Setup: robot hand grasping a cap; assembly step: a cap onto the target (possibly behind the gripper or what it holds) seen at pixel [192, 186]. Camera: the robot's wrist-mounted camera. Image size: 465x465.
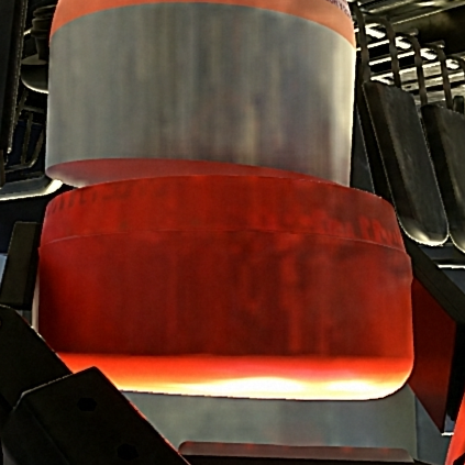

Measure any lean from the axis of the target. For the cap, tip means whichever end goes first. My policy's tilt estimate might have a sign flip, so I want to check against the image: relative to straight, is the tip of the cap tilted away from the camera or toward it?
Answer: The tip is tilted away from the camera.
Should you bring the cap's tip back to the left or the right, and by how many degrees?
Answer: The right, 3°
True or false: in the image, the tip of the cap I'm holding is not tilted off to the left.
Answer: False
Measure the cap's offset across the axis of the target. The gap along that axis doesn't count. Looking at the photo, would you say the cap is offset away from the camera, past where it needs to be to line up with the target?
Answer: No
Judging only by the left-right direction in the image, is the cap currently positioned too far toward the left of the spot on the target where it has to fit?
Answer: No
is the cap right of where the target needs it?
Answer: yes
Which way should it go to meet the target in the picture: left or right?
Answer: Left
